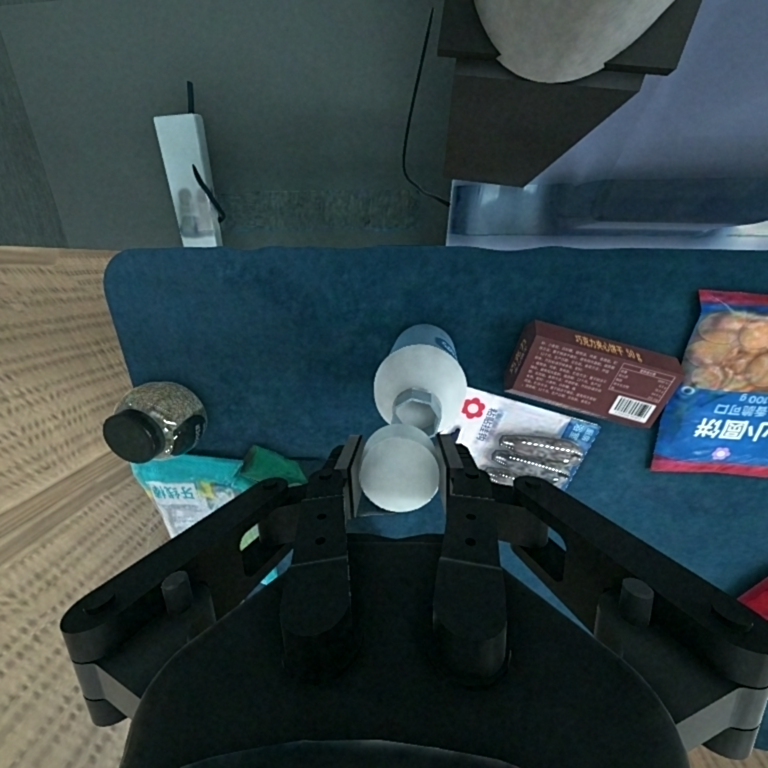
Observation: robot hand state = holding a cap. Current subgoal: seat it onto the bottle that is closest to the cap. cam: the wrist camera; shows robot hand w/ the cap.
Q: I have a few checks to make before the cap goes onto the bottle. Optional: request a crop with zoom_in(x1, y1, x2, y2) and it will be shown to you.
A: zoom_in(330, 350, 480, 500)
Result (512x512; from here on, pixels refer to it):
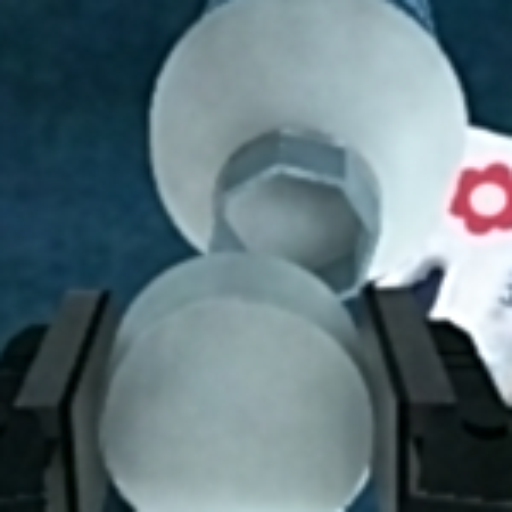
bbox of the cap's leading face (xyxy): [111, 251, 364, 488]
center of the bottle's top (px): (291, 243)

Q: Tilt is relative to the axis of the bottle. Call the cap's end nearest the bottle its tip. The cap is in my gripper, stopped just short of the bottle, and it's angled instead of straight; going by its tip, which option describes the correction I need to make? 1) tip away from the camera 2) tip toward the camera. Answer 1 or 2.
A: 2
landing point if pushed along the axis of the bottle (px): (260, 243)
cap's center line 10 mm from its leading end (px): (237, 404)

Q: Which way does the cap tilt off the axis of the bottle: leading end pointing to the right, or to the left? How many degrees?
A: 5° left

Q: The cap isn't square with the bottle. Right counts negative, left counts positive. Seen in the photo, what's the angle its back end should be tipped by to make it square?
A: 5°
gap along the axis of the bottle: 38.7 mm
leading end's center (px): (237, 372)
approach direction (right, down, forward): [0.15, -0.36, 0.92]
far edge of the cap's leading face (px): (223, 487)
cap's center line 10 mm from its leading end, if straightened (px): (229, 416)
